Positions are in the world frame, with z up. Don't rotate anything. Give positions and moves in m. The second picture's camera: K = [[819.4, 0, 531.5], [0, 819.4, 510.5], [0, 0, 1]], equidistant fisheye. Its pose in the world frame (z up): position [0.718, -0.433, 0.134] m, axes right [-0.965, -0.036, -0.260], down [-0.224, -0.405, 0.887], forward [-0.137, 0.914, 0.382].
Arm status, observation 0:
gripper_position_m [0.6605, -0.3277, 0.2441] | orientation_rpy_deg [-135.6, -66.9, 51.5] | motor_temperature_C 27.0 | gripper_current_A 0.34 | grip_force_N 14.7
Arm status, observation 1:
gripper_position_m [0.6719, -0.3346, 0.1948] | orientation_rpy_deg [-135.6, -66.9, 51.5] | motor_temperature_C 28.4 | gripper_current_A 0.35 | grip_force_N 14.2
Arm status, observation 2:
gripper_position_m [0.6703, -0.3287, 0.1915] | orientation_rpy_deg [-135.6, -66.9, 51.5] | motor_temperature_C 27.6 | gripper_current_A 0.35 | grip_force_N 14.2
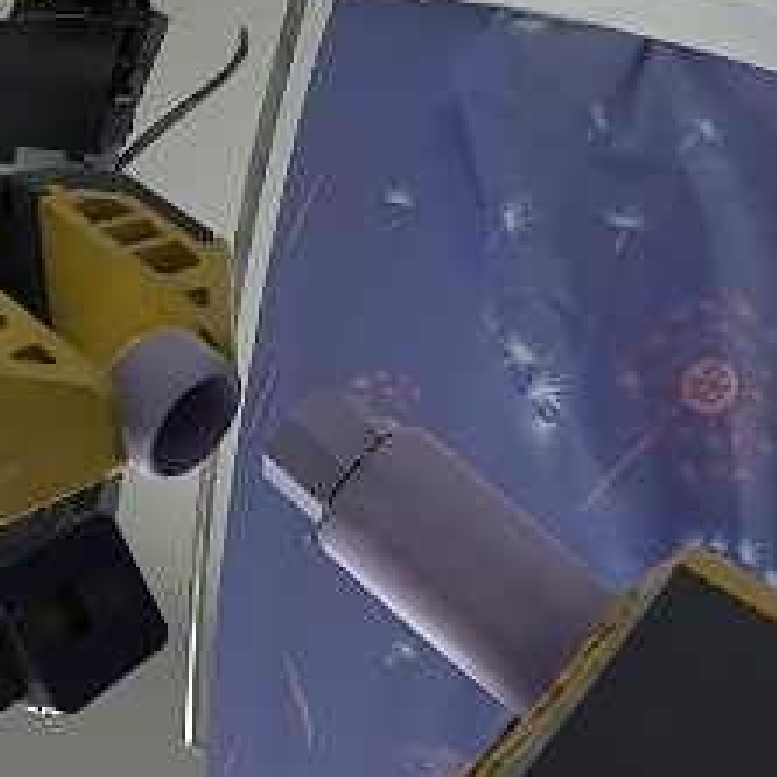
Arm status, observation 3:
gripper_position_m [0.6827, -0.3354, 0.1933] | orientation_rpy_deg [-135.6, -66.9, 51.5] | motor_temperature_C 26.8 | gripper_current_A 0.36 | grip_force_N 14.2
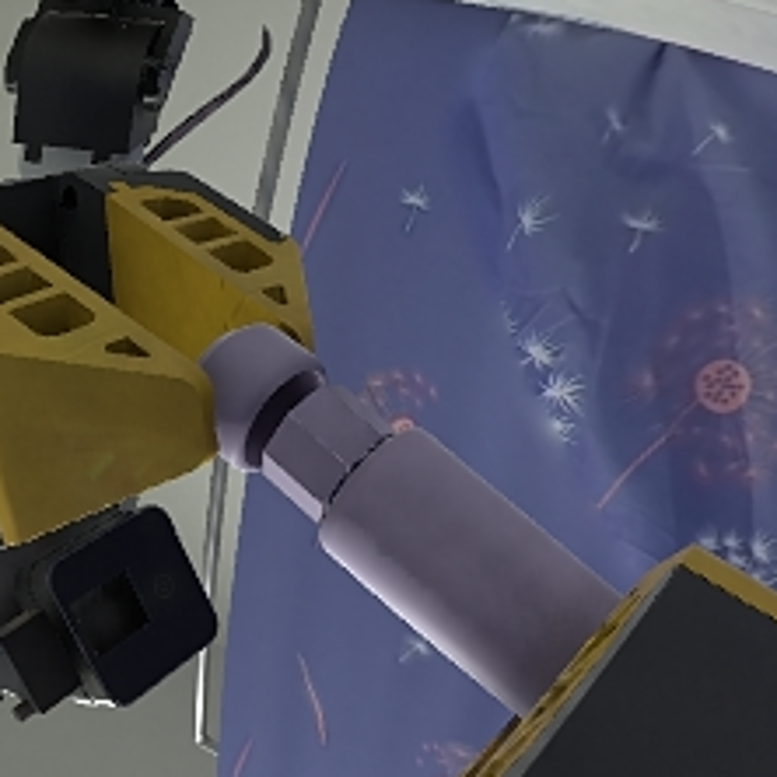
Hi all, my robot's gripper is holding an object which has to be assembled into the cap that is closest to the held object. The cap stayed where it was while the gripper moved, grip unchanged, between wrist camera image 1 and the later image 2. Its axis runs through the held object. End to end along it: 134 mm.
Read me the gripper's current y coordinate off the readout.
-0.3354
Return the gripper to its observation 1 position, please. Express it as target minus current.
[-0.0108, 0.0008, 0.0015]
